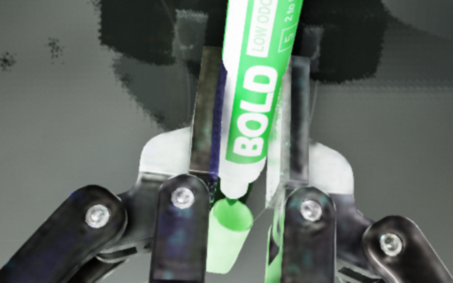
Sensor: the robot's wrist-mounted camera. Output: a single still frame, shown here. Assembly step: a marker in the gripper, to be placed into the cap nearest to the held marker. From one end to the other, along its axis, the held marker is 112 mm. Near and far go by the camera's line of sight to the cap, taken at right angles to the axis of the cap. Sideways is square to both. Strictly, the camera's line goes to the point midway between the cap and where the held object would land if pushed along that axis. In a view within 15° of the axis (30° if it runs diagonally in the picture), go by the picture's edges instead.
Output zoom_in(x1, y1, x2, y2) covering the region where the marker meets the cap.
zoom_in(180, 140, 290, 250)
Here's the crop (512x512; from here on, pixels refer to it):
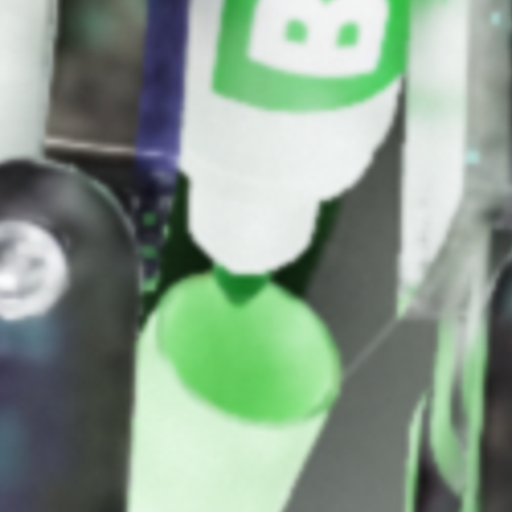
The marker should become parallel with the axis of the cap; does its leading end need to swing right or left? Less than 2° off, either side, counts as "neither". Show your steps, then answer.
Leading end at (237, 298)
20 mm back along its center line: (267, 118)
If it were straight, that would be at (330, 117)
The difference has a component of 54.7 px left
At about 14.27 px/mm, that's 54.7 / 14.27 = 3.8 mm
Its rear end leans asin(3.8 / 20) = 11° that way, so its leading end points right
Answer: left
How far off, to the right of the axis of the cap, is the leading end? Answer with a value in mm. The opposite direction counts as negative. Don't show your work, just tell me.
-2.4
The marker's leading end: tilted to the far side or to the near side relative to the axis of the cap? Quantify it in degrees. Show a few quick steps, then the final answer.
Leading end at (237, 298)
20 mm back along its center line: (267, 118)
If it were straight, that would be at (330, 117)
The difference has a component of 23.6 px to the near side
At about 9.18 px/mm, that's 23.6 / 9.18 = 2.6 mm
Its rear end leans asin(2.6 / 20) = 7° that way, so its leading end points to the far side
Answer: far side, 7°
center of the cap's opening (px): (248, 348)
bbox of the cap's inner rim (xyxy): [161, 278, 332, 421]
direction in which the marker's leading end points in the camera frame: [-0.10, 0.71, 0.69]
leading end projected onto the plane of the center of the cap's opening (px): (224, 324)
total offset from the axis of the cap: 2.6 mm
